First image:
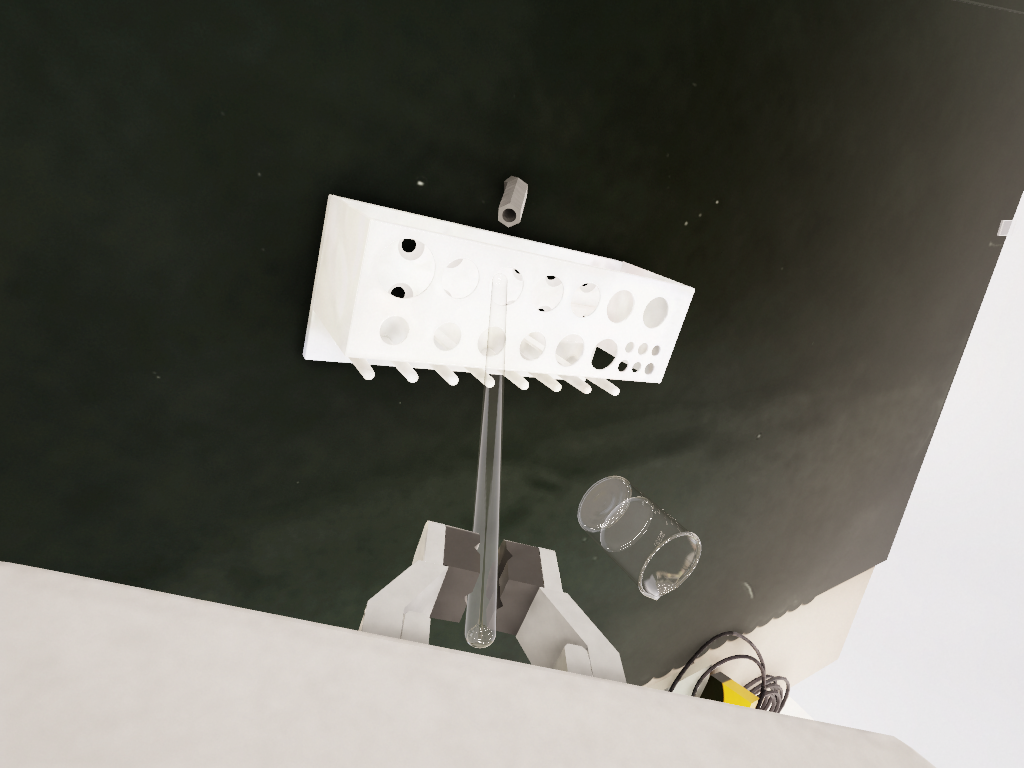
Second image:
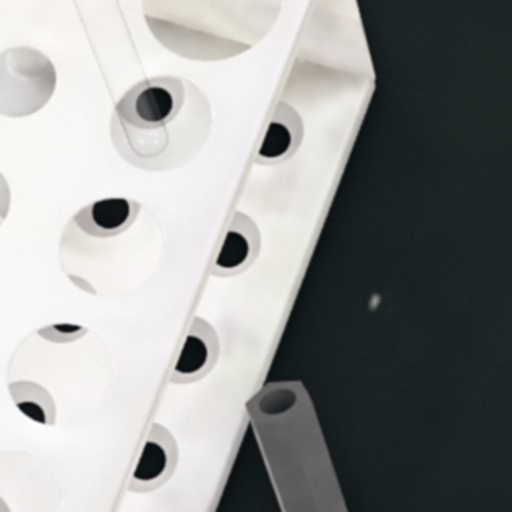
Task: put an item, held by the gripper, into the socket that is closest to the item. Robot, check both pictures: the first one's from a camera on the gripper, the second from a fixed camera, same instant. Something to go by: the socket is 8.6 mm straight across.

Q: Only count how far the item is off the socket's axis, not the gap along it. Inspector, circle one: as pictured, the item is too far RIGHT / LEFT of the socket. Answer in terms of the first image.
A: Right
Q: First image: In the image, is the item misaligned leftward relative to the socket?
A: No
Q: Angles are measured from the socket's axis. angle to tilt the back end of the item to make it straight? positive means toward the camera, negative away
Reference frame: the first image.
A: -2°
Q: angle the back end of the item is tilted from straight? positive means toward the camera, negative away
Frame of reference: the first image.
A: +2°
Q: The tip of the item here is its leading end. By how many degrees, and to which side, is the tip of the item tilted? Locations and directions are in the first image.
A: 5° to the left
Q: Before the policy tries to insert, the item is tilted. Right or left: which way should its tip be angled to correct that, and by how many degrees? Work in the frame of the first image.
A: Right, 5 degrees
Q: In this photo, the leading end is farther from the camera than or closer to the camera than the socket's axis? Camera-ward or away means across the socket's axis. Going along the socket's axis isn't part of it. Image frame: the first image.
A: Farther
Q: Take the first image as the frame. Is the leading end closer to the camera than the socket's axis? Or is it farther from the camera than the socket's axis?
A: Farther
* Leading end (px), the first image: (500, 278)
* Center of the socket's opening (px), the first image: (509, 215)
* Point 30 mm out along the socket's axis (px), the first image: (503, 234)
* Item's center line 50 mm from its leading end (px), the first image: (497, 327)
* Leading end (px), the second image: (153, 150)
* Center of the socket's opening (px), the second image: (277, 401)
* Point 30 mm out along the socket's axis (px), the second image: (241, 295)
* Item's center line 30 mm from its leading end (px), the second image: (106, 28)
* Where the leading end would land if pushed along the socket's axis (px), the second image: (246, 414)
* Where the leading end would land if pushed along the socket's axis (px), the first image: (514, 226)
